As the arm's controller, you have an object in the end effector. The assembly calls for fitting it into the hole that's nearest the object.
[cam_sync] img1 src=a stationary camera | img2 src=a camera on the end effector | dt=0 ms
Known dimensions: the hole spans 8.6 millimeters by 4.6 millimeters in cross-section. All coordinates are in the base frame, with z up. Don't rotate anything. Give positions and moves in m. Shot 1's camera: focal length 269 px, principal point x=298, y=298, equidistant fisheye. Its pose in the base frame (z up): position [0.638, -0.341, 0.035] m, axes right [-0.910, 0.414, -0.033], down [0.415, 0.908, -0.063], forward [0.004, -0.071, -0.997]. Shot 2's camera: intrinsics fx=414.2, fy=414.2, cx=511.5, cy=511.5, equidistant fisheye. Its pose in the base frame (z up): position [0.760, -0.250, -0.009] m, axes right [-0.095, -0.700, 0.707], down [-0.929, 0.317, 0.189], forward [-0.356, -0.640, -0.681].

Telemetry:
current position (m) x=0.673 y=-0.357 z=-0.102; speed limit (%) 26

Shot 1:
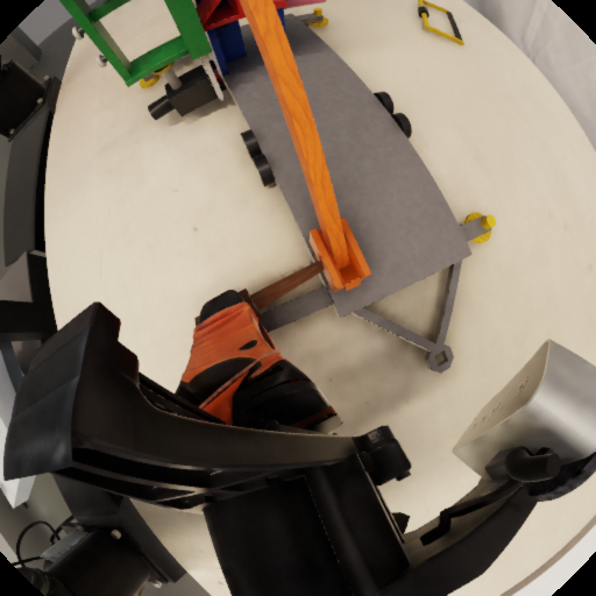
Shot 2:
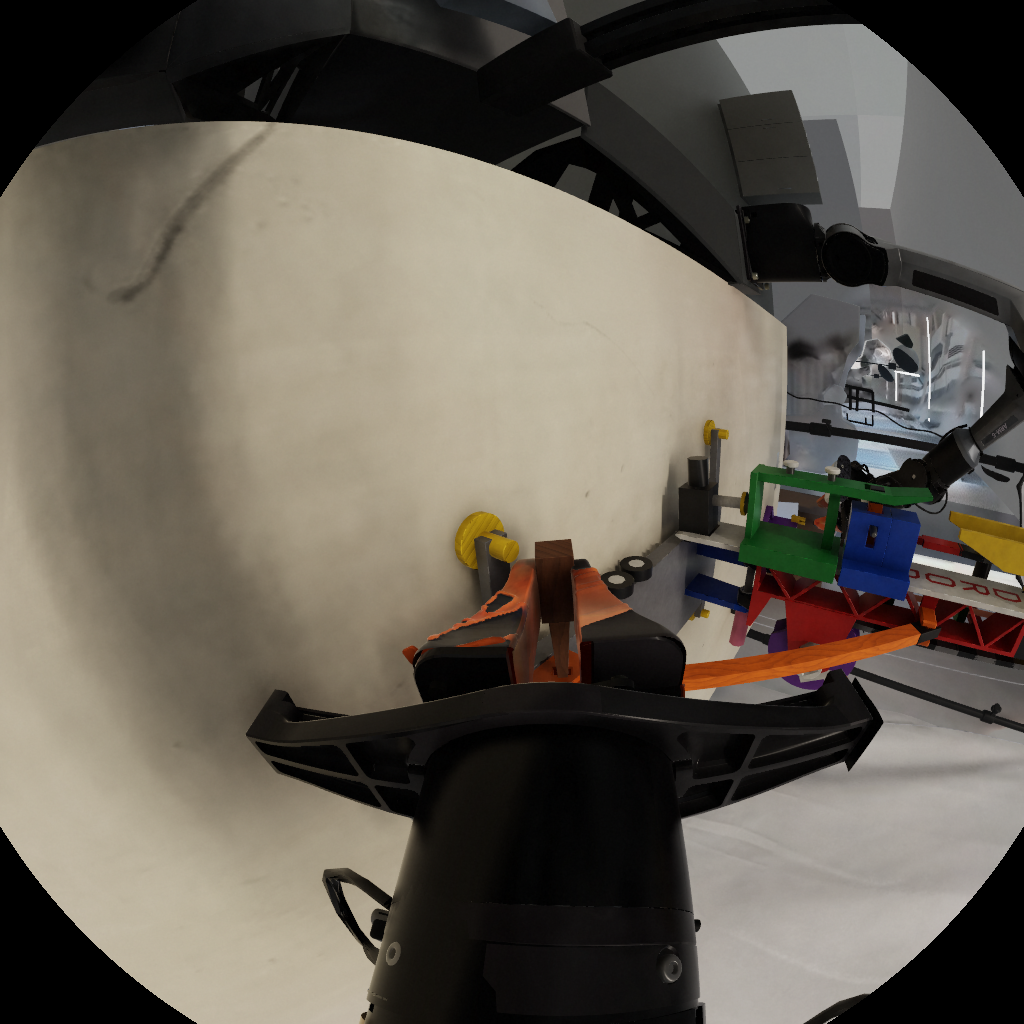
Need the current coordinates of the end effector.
x=0.673 y=-0.357 z=-0.102
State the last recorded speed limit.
26%
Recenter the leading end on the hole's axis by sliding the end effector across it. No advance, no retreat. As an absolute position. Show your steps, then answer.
Now at x=0.673 y=-0.357 z=-0.102
Move by x=0.000 y=-0.003 z=-0.003
x: 0.673 + 0.000 = 0.673
y: -0.357 - 0.003 = -0.360
z: -0.102 - 0.003 = -0.105
Final answer: x=0.673 y=-0.360 z=-0.105
